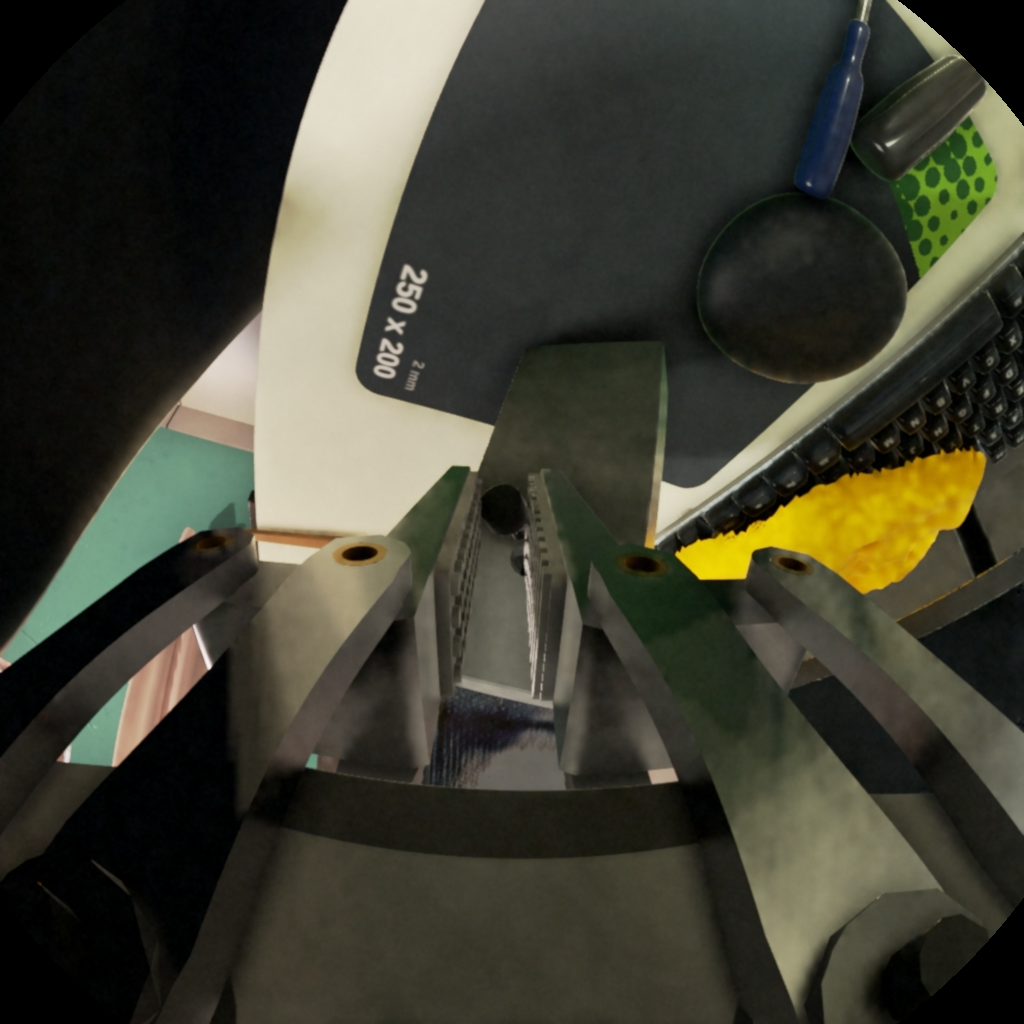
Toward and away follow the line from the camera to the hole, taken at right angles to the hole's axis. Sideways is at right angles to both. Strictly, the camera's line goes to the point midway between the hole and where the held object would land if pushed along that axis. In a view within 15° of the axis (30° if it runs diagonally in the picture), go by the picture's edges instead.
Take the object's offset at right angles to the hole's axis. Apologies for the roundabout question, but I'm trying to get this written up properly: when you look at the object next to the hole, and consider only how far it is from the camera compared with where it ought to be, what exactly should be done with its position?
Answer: Move it closer to the camera
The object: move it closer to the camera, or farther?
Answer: Closer
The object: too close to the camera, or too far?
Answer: Too far
